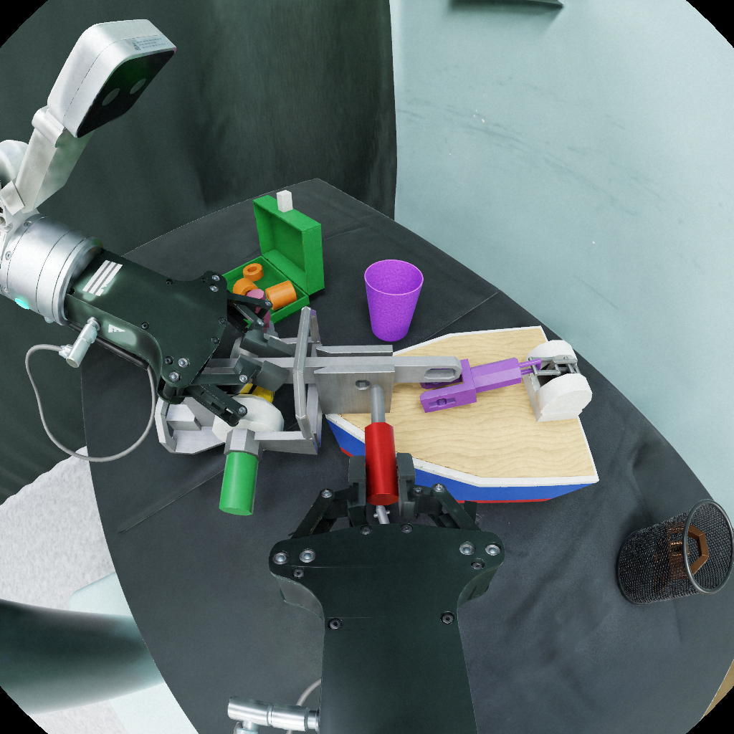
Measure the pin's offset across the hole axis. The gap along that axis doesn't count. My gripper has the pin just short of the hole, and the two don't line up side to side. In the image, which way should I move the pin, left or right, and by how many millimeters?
Left, 9 mm

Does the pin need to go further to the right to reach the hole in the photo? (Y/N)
N

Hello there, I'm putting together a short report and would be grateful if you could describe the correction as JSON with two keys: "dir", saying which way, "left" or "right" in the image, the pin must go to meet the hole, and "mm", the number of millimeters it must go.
{"dir": "left", "mm": 9}

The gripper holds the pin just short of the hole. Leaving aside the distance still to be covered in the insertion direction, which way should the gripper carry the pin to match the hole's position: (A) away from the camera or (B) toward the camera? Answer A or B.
A

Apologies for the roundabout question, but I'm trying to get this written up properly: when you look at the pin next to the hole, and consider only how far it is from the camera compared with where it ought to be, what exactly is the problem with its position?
It's too close to the camera

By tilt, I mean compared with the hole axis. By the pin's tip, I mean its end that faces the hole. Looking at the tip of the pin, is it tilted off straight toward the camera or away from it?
Away

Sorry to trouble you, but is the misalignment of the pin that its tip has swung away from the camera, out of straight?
Yes
